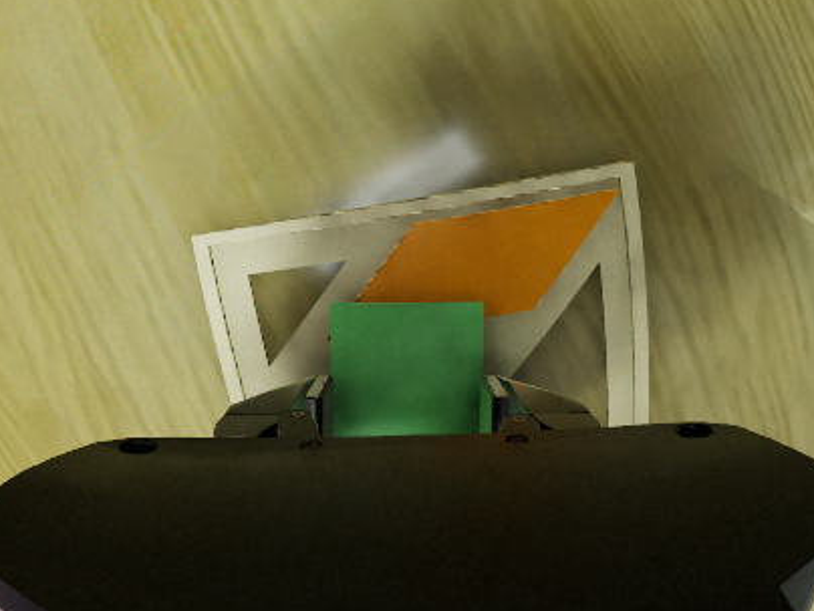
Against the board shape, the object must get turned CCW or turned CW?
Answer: CCW
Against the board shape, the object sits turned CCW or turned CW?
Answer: CW
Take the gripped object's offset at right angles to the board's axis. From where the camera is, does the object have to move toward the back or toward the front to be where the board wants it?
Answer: back
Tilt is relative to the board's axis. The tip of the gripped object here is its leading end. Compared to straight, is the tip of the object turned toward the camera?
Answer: No
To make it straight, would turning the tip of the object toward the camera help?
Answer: Yes
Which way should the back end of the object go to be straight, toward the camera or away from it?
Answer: Away from the camera, by 11°.
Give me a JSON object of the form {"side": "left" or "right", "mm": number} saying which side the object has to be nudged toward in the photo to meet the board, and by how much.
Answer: {"side": "right", "mm": 10}
